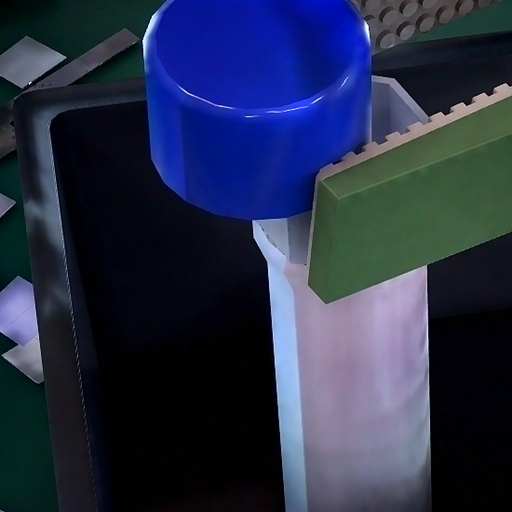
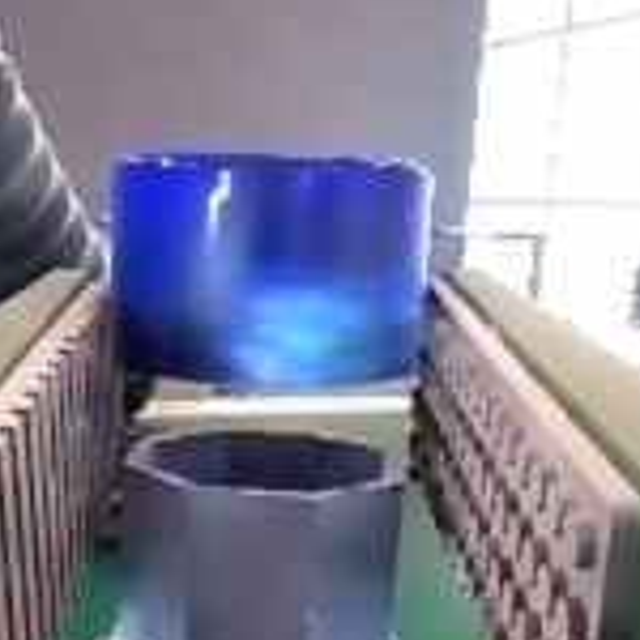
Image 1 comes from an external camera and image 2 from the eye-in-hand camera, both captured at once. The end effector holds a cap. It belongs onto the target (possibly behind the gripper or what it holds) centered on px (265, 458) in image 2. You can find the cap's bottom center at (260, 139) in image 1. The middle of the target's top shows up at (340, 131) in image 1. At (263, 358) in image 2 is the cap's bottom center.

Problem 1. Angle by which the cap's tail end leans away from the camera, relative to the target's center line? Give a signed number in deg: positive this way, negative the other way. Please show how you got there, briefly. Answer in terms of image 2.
If it were straight, the cap would be seen about 82° from end-on
It's seen about 81° from end-on
Its tail end leans 82 - 81 = 1° nearer to the camera, so its bottom points further from the camera
Answer: -1

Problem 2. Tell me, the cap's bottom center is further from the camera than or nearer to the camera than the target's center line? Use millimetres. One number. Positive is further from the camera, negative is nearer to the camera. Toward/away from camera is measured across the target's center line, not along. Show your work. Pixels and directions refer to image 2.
Image 2: bottom at (263, 358), target at (265, 458)
Image 1: bottom at (260, 139), target at (340, 131)
Let g be the gap along the axis, d the offset away from image 2's camera, and s the offset to the right in image 2
s ≈ -0.7 mm
In image 2 it looks 11.1 mm out along the axis: 0.97 g + 0.23 d = 11.1
In image 1 it looks -12.4 mm across the axis (right is positive): -0.84 d - 0.54 s = -12.4
Solving: g = 7.8 mm, d = 15.2 mm
Answer: 15.2

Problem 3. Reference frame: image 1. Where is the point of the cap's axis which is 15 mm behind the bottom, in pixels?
(257, 69)

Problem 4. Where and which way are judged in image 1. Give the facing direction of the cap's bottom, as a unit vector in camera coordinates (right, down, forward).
[-0.01, 0.67, 0.74]

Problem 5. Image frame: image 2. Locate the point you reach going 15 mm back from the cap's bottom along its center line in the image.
(268, 221)

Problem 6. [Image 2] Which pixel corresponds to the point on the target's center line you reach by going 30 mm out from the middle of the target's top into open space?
(281, 145)

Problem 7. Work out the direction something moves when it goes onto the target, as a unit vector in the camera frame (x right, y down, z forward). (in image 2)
[-0.04, 0.97, 0.24]

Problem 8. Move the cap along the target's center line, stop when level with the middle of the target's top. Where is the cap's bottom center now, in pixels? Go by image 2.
(260, 426)

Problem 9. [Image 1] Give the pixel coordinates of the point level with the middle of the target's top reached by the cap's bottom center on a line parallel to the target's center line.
(263, 174)

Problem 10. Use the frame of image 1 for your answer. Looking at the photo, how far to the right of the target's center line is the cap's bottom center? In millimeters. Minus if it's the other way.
-12.6

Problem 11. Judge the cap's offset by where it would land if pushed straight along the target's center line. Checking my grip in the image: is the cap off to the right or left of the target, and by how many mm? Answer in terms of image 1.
Left, 12.6 mm
